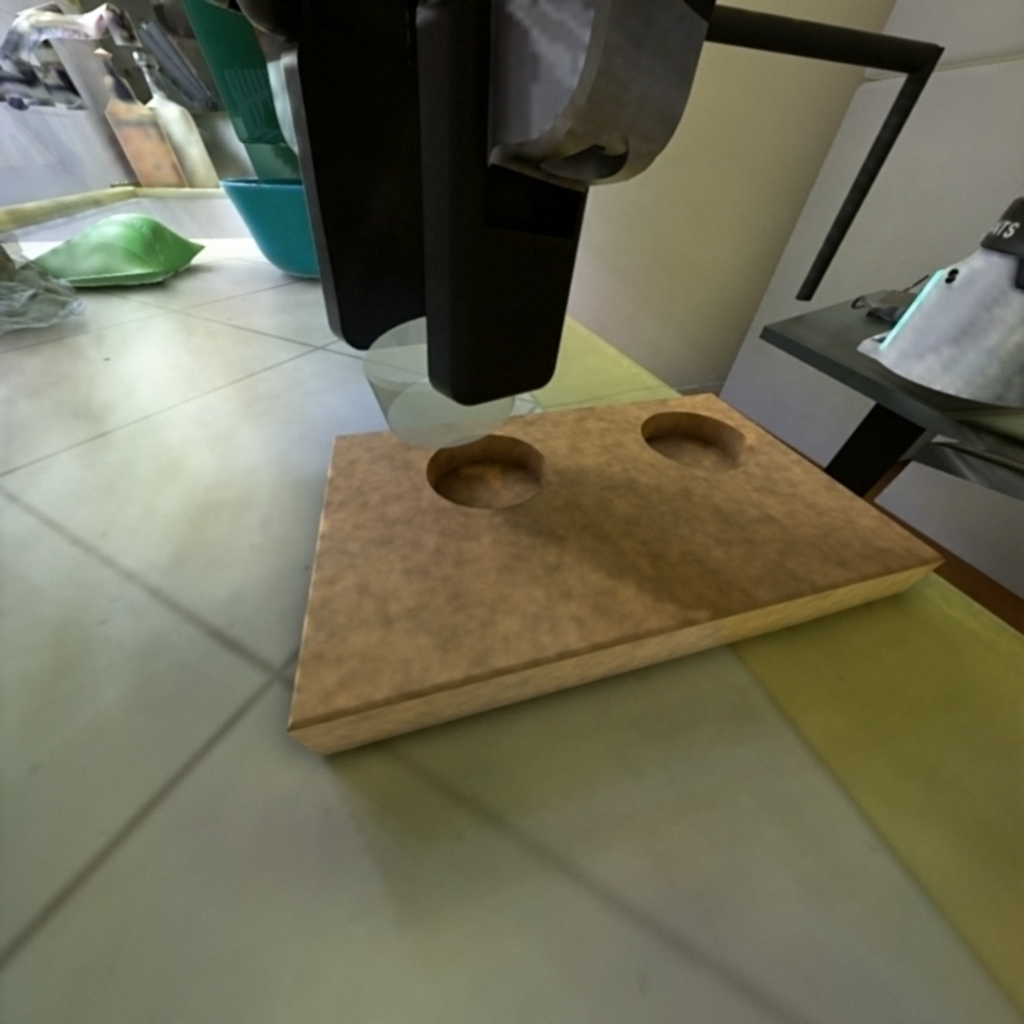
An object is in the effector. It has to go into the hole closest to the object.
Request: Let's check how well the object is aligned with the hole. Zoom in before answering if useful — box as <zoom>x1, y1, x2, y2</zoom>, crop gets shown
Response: <zoom>340, 270, 620, 550</zoom>
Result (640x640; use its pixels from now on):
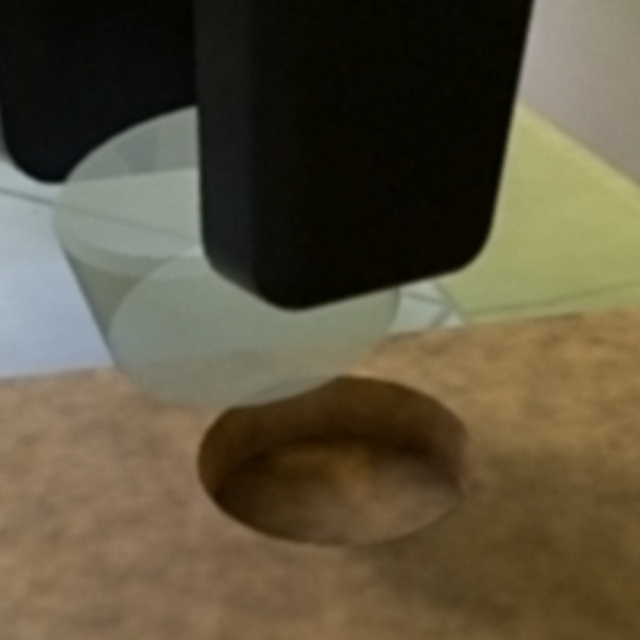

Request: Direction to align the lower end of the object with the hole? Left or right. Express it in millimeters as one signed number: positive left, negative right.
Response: -7.1

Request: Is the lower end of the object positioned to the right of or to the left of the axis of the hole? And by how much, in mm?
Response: Left, 7.1 mm

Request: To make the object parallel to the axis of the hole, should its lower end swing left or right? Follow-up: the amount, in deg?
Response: Left, 8 degrees

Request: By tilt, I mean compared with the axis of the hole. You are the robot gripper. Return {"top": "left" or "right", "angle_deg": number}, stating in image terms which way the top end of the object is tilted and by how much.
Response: {"top": "left", "angle_deg": 8}

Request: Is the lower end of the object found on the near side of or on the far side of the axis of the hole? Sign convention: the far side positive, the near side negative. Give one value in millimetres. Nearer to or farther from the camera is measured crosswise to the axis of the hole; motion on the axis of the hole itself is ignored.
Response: +4.6

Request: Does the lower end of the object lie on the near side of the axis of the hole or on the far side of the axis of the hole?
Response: Far side

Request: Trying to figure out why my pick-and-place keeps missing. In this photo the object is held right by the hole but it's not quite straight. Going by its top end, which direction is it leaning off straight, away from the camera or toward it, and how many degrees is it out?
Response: Toward the camera, 6°

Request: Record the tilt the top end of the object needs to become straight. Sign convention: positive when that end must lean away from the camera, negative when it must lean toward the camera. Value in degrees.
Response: 6°
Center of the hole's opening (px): (337, 450)
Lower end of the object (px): (253, 308)
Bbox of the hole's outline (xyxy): [197, 375, 475, 545]
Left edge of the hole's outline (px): (196, 458)
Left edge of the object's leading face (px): (108, 331)
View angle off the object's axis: 57 degrees
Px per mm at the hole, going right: 10.0
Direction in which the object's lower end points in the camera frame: [0.10, 0.62, 0.78]
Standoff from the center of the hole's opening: 13.2 mm
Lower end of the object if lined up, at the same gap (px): (334, 330)
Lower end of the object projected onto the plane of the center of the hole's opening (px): (266, 427)
